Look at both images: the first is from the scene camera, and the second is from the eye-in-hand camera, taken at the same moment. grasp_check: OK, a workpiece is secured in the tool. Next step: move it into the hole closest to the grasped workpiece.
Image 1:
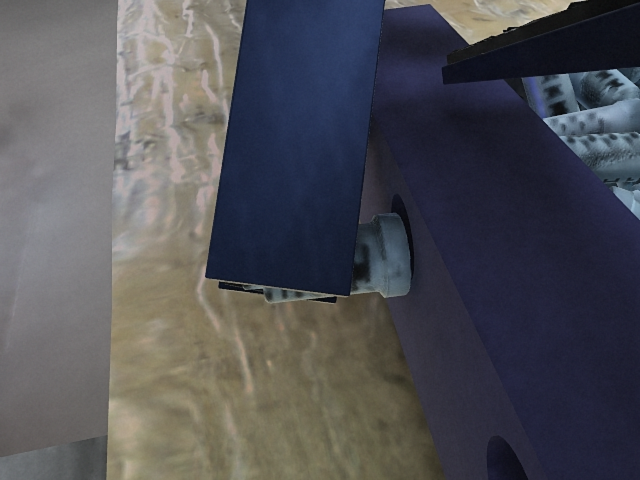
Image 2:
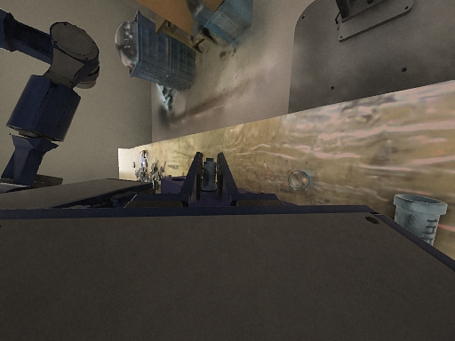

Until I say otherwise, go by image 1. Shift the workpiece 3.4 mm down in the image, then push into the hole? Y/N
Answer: No. That move goes the wrong way. Shift the workpiece 3.4 mm up in the image. Then slide it straight in.
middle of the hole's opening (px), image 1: [402, 237]
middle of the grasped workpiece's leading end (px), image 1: [401, 253]
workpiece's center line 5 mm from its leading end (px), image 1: [378, 256]
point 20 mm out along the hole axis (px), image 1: [308, 251]
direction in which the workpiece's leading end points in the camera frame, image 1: [0.99, -0.12, 0.06]
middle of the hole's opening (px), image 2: [208, 189]
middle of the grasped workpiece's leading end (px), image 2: [208, 188]
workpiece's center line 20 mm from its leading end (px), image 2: [209, 170]
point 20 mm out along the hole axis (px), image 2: [209, 171]
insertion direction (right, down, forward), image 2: [-0.07, 0.99, 0.14]
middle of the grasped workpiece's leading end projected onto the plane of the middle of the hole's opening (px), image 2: [208, 188]
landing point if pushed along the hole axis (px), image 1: [404, 253]
